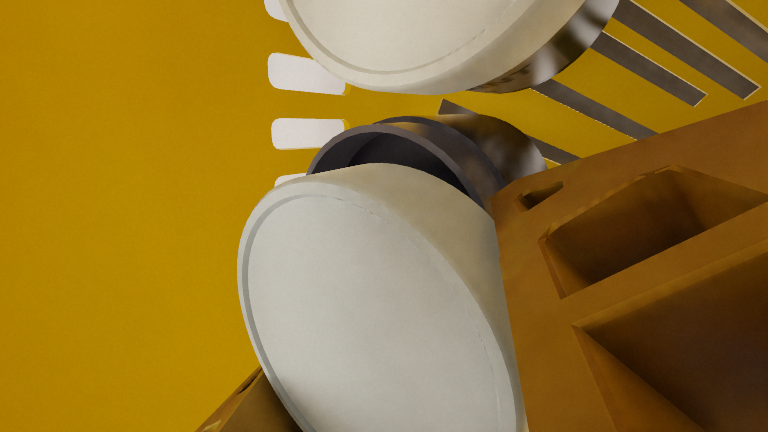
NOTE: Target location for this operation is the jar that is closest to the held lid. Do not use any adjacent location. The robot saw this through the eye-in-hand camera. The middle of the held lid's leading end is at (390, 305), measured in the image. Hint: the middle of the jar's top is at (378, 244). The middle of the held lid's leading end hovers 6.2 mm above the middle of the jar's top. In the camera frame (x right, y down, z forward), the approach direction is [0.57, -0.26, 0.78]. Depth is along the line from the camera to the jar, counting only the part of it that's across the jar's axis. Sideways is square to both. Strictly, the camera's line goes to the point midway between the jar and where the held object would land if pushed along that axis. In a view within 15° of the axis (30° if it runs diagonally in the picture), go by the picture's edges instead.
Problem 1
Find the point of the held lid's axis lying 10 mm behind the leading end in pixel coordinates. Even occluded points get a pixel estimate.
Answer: (357, 333)
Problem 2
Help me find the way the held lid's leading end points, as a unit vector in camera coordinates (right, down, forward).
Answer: [0.57, -0.25, 0.78]
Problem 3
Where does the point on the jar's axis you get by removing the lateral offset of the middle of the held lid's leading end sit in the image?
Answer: (360, 254)
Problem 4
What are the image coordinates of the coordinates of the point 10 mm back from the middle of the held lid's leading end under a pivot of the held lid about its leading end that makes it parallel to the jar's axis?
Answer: (357, 334)
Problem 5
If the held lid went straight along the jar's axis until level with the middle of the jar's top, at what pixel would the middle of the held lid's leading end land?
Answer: (407, 291)
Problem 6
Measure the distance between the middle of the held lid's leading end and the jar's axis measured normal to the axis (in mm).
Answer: 11.4 mm
